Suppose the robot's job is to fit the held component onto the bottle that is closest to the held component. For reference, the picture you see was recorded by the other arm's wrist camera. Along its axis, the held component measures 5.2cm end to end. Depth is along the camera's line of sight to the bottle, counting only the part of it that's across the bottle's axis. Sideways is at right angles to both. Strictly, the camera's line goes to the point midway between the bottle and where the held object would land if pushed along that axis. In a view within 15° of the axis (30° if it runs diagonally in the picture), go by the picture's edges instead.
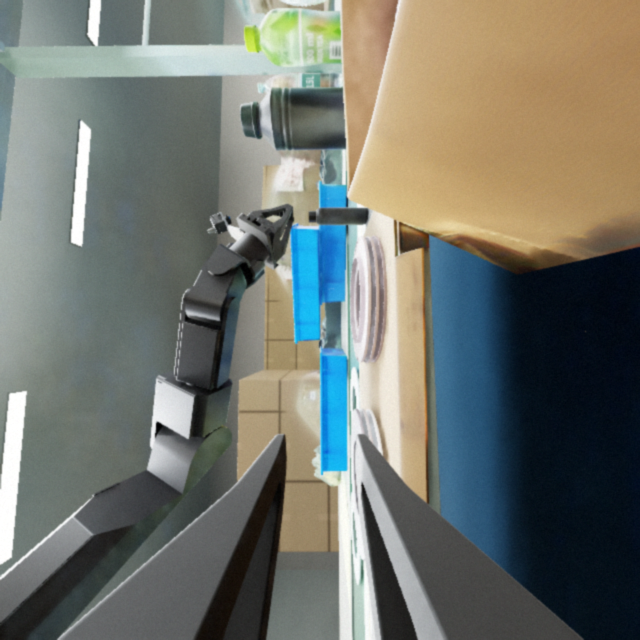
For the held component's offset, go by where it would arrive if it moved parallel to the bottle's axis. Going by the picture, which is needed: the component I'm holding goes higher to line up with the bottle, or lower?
lower
